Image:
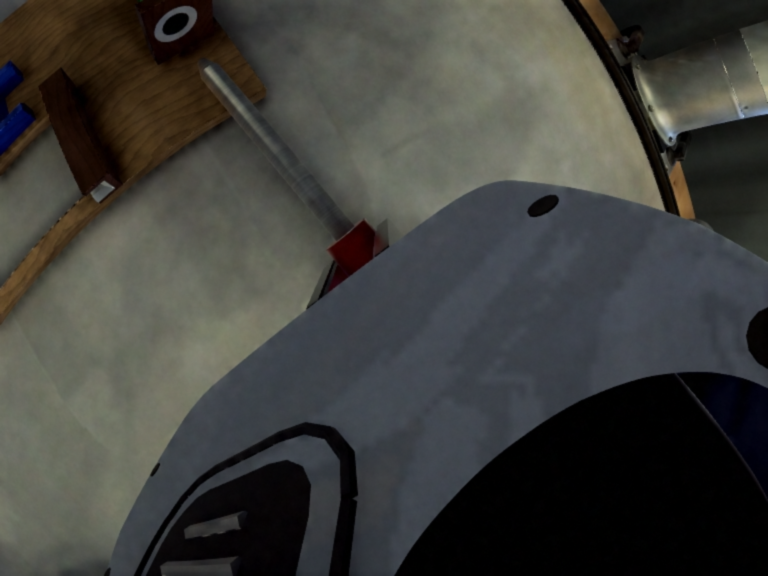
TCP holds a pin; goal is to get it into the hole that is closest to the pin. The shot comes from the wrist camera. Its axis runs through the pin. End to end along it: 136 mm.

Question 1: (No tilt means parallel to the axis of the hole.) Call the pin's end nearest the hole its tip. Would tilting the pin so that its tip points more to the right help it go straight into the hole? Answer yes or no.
yes
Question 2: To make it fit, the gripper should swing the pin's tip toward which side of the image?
Right
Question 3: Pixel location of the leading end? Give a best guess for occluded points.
(200, 60)
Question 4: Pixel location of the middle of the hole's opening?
(175, 24)
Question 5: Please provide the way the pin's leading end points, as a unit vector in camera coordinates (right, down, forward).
[-0.62, -0.74, -0.26]
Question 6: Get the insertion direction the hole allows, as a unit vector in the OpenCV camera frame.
[-0.56, -0.79, -0.26]
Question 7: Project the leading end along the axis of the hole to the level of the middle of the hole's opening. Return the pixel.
(175, 23)
